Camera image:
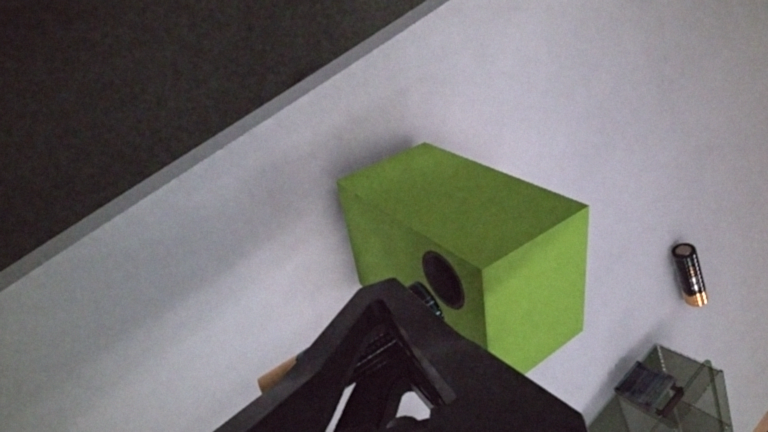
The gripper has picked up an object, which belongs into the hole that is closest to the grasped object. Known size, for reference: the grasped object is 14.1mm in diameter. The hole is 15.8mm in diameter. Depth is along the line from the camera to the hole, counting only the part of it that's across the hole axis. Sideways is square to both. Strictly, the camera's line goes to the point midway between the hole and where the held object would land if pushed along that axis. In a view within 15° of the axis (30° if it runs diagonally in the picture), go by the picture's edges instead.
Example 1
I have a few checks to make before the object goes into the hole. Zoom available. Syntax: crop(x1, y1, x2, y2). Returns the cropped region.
crop(370, 210, 530, 370)
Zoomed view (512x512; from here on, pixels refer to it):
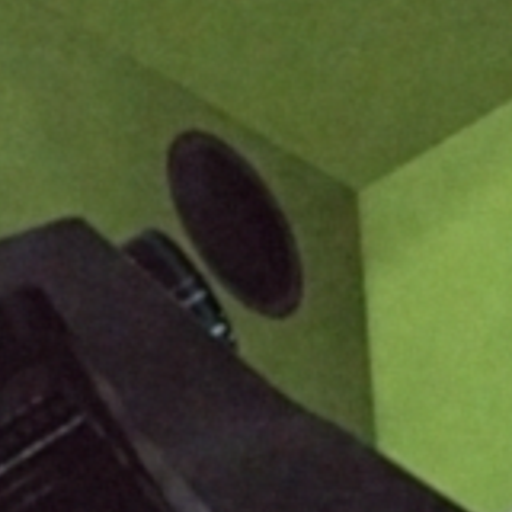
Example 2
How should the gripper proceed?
Swing the object's rear end 11° towards the camera, pivoting on its leading end. Move the object 3.5 mm up in the image and 3.5 mm away from the camera. Then push it straight in.
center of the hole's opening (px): [232, 224]
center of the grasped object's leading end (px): [195, 293]
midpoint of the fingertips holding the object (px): [71, 349]
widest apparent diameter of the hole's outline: 179 px
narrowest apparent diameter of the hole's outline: 80 px
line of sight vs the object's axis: 76°
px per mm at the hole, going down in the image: 11.3
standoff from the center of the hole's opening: 8.2 mm
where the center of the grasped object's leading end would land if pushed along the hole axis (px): [268, 249]
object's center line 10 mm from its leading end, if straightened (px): [101, 350]
